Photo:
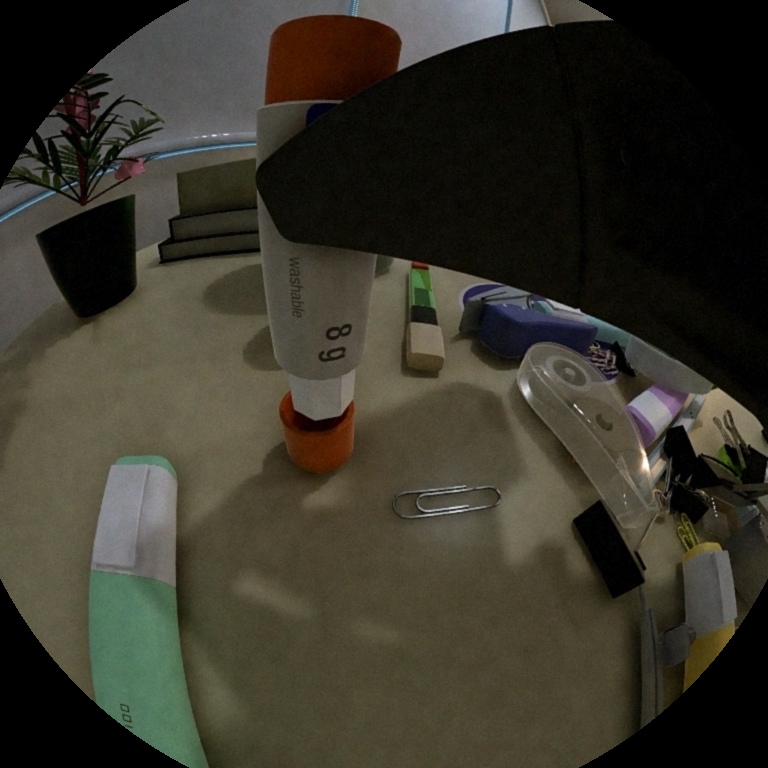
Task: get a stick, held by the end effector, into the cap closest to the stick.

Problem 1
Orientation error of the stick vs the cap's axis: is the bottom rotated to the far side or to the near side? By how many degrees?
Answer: Far side, 6 degrees
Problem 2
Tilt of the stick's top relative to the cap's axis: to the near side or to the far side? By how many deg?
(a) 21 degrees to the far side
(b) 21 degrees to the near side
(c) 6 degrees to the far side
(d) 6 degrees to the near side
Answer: d
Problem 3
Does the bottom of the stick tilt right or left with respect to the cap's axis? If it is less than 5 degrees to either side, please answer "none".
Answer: none
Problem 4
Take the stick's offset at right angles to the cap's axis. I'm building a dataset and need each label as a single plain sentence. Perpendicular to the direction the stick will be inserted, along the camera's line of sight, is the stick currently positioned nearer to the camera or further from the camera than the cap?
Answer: It is positioned nearer to the camera.
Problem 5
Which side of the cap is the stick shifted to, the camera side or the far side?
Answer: The camera side, 1.1 mm.
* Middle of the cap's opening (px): (316, 406)
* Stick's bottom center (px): (321, 394)
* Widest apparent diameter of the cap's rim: 65 px
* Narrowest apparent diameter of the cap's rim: 48 px
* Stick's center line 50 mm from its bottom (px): (321, 193)
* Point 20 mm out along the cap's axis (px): (312, 347)
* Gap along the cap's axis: 0.0057 m
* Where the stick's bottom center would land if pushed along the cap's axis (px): (322, 409)
